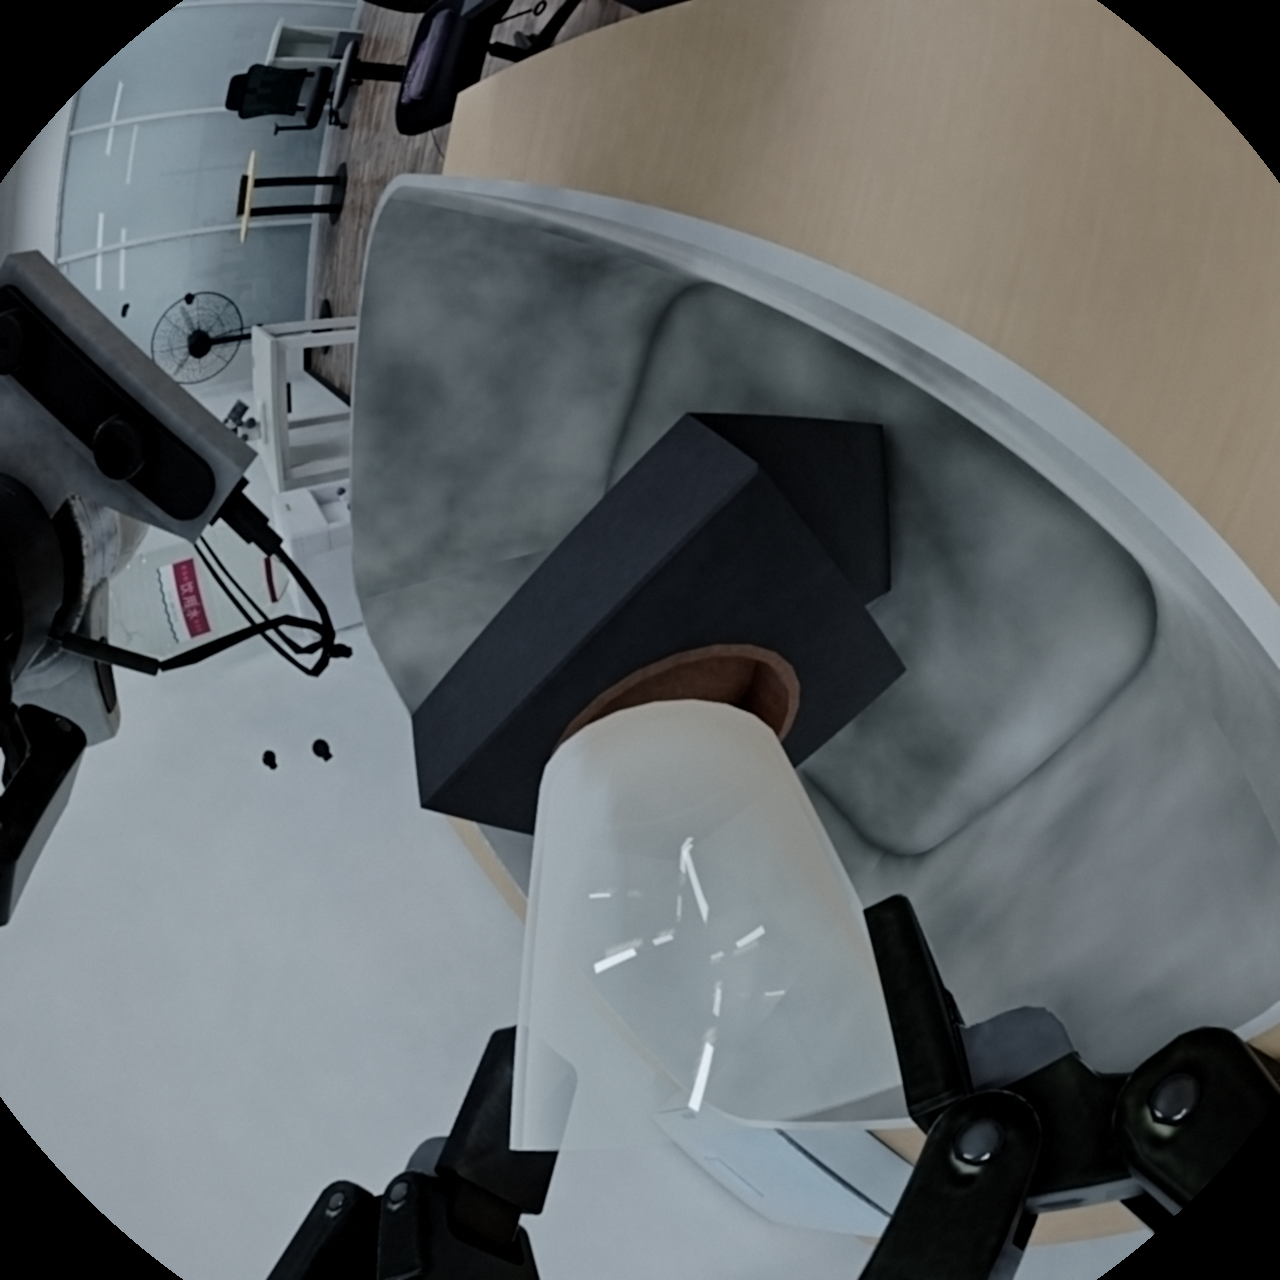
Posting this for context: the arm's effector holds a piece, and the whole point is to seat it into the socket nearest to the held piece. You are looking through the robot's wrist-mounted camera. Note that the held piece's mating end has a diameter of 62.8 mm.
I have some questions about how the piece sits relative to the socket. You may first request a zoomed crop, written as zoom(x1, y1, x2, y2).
zoom(320, 470, 1100, 1250)
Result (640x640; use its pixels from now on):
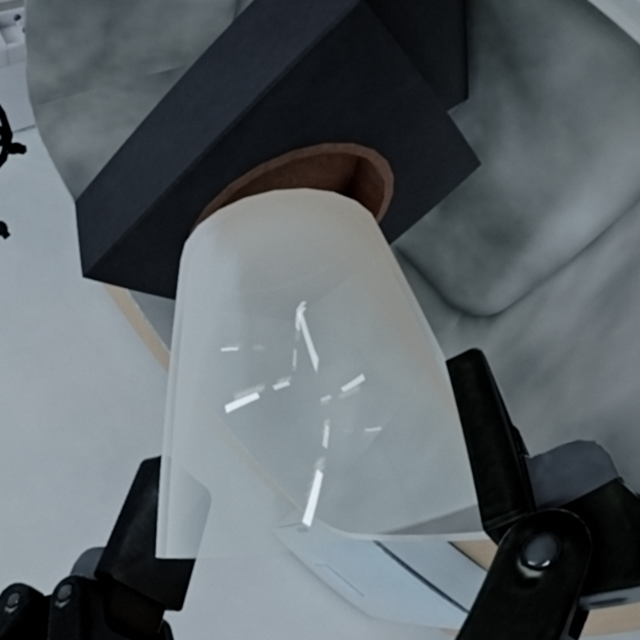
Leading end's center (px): [283, 261]
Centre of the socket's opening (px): [296, 230]
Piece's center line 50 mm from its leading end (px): [313, 423]
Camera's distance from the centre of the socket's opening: 14.0 cm
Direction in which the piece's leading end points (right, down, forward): [-0.12, -0.60, 0.79]
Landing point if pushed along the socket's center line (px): [271, 238]
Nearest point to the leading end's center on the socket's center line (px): [308, 253]
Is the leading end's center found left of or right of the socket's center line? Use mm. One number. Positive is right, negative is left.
-7.9
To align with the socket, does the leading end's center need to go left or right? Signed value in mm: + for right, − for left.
7.9
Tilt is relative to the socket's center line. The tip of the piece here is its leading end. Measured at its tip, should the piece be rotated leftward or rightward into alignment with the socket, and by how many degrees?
Leftward, 12°
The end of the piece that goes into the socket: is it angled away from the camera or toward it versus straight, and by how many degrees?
Away from the camera, 8°
